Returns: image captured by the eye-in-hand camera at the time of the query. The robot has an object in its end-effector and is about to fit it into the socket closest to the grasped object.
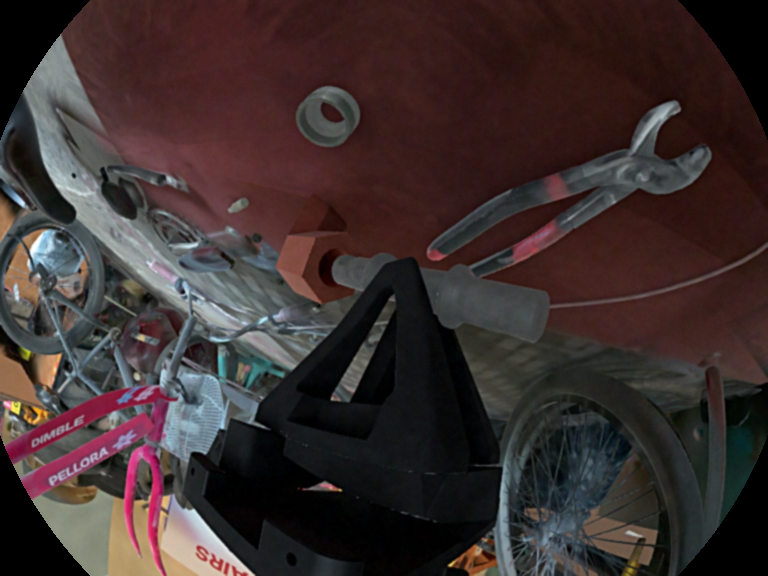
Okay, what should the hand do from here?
Shift the object 0.009 m to the far side. Then guide it straight in.
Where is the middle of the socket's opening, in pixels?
(335, 268)
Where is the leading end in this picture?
(343, 269)
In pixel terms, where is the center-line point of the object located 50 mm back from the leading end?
(412, 285)
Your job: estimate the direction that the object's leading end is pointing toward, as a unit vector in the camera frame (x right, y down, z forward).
[-0.68, -0.18, 0.71]
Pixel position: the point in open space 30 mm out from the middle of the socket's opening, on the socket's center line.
(365, 275)
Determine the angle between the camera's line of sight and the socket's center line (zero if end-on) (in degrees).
34 degrees
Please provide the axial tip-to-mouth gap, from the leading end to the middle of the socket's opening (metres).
0.022 m
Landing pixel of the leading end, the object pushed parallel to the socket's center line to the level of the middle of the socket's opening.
(322, 264)
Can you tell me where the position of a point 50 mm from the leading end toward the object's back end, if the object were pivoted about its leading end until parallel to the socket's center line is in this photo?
(412, 285)
